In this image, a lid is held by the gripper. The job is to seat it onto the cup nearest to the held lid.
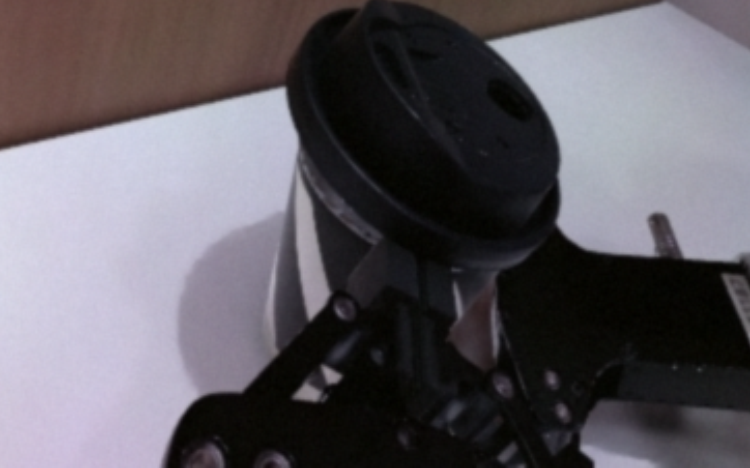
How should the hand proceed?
Swing the lid's back end 12° to the left, pivoting on its leading end. Shift the lid 4 mm to the right and 23 mm further from the camera. Then guide it straight on.

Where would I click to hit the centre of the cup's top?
(420, 158)

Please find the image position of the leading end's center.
(420, 129)

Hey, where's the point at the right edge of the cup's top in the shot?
(538, 219)

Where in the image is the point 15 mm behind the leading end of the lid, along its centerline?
(448, 95)

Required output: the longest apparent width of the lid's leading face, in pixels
311

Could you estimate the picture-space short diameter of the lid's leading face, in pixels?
174

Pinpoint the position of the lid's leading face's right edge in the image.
(543, 221)

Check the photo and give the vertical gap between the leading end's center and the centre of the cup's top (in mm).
27

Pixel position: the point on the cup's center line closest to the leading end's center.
(447, 99)

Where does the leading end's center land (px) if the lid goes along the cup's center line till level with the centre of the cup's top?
(390, 193)

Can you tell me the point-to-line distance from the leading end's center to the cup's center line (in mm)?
24
